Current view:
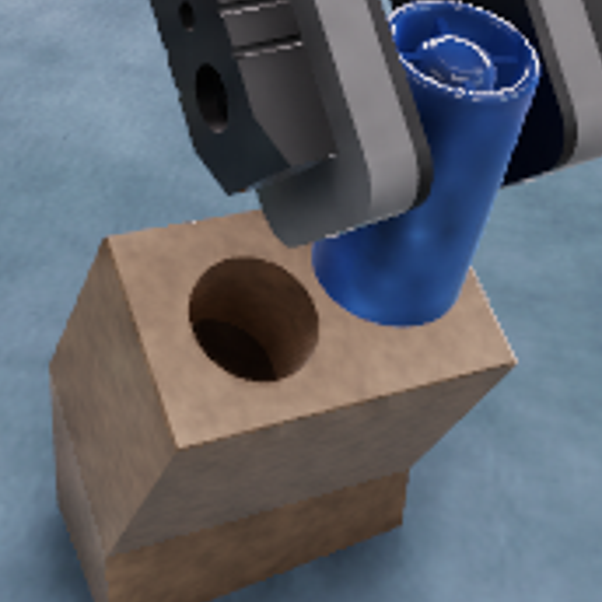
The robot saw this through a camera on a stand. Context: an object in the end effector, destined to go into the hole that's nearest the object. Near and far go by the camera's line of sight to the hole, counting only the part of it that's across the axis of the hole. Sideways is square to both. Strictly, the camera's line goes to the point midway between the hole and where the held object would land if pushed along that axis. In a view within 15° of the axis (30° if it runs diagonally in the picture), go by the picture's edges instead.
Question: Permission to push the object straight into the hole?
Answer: Not yet. Tilt the object's tail end 13 degrees right and 8 degrees to the near side, pivoting on its leading end. Shift the object 9.1 mm left and 5.7 mm to the far side. Then guide it straight in.
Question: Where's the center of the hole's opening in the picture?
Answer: [254, 317]
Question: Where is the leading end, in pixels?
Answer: [385, 269]
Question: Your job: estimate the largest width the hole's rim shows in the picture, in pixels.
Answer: 138 px
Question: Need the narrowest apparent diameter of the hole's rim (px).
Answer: 117 px
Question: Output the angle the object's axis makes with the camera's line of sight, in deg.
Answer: 46 degrees
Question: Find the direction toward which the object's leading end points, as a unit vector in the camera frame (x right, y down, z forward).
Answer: [-0.18, 0.77, 0.61]
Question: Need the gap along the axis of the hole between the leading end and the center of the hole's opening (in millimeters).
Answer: 31.8 mm
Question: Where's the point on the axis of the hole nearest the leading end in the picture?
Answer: [340, 186]
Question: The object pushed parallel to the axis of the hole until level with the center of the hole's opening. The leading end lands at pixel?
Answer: [291, 393]
